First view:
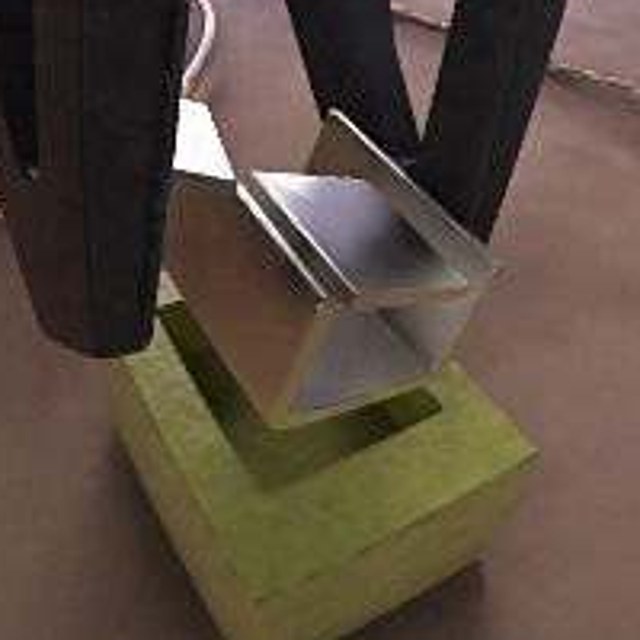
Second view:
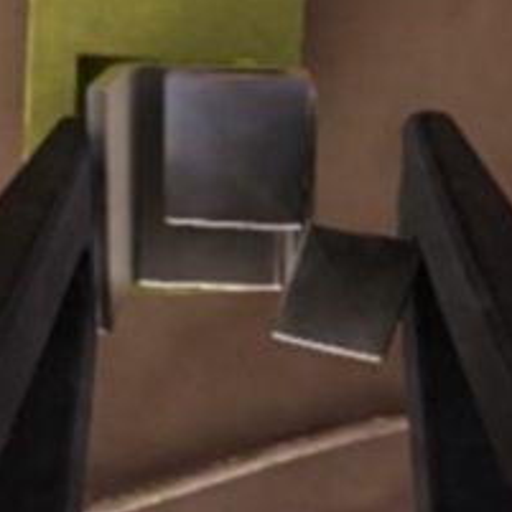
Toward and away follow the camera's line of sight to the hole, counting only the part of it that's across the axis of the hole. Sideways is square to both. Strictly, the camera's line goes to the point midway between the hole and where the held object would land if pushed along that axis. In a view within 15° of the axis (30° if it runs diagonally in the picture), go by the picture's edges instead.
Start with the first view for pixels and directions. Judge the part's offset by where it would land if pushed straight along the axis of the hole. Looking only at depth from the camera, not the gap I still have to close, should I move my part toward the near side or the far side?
Toward the far side.
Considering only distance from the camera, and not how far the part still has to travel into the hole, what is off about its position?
It is too close to the camera
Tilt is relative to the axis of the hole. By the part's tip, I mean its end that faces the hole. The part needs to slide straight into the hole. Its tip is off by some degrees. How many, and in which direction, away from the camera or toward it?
7 degrees, toward the camera.
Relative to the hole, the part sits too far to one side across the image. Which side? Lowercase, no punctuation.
left
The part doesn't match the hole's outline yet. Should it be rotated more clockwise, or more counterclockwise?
It should be rotated more clockwise.
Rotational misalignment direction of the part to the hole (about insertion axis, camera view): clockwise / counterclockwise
counterclockwise
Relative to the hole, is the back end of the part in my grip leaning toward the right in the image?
Yes
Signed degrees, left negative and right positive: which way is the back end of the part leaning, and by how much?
+14°
